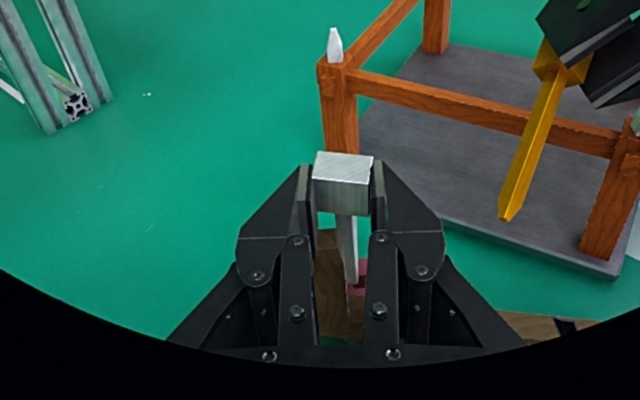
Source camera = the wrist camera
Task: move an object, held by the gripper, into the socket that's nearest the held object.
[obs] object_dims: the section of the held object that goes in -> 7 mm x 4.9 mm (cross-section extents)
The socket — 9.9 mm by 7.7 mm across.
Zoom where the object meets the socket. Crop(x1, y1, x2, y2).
crop(310, 230, 410, 330)
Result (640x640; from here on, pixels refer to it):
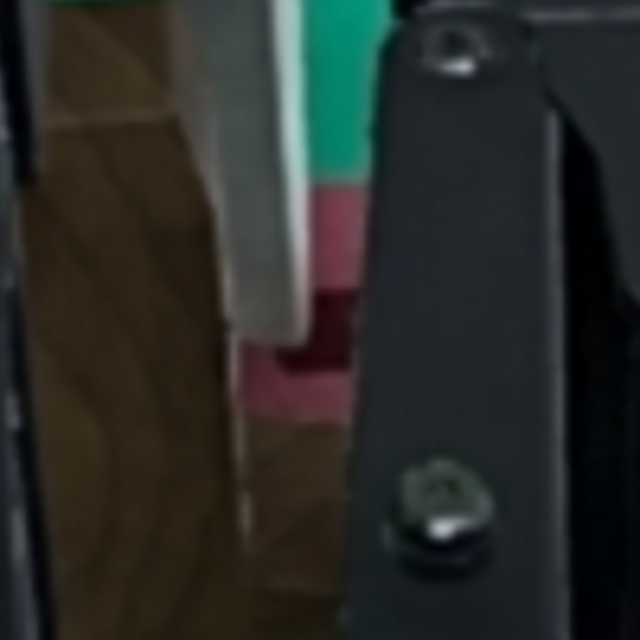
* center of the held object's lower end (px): [259, 328]
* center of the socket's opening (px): [338, 330]
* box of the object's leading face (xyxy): [211, 303, 308, 352]
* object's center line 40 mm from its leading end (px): [239, 42]
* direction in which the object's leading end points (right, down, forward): [0.08, 0.57, 0.81]
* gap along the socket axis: 8 mm
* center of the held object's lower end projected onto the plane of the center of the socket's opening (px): [264, 391]
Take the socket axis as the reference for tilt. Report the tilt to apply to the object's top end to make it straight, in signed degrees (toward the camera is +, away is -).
-10°
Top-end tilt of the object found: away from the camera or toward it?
The top end is tilted 10° toward the camera.
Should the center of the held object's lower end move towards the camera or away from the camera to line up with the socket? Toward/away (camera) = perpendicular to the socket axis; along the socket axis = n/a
away
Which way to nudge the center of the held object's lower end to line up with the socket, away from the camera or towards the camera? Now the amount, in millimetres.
away, 5 mm
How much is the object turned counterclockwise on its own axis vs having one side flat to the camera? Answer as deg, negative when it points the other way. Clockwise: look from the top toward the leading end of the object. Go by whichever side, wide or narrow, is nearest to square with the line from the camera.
-13
